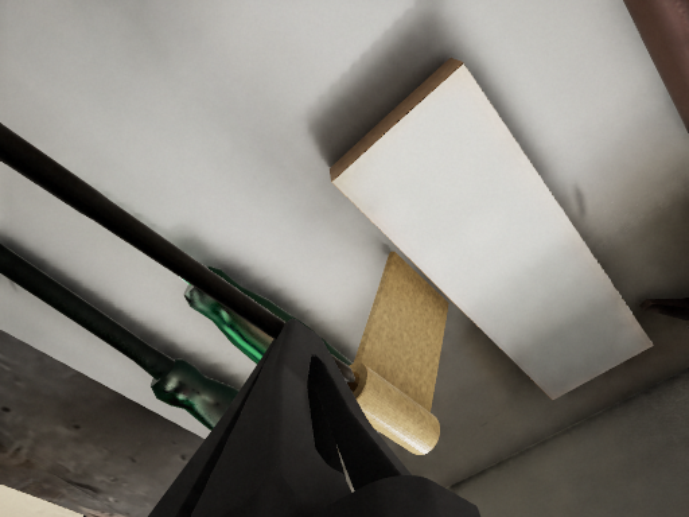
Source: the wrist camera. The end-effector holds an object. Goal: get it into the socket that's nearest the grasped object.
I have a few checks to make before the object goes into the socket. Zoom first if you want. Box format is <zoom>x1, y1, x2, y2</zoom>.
<zoom>280, 320, 420, 460</zoom>
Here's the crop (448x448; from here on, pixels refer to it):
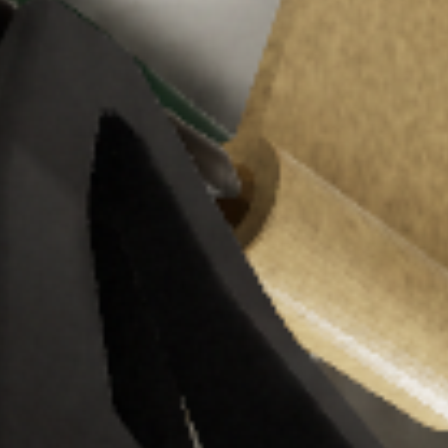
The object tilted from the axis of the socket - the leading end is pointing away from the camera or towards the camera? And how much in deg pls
away, 6°
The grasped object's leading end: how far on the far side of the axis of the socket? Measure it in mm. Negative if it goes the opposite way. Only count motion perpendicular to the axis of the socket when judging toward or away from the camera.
-2
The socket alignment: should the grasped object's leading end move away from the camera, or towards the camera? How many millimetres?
away, 2 mm
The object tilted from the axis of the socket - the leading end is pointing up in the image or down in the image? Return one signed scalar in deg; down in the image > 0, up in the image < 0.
-1
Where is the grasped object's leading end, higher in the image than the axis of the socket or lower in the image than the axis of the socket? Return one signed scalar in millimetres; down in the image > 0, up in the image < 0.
-2
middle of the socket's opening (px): (224, 202)
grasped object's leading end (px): (234, 190)
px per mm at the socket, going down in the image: 8.7
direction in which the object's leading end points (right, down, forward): [0.64, 0.58, 0.51]
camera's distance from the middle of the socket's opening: 16.0 cm
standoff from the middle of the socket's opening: 1 mm
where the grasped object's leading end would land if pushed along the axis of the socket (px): (242, 196)
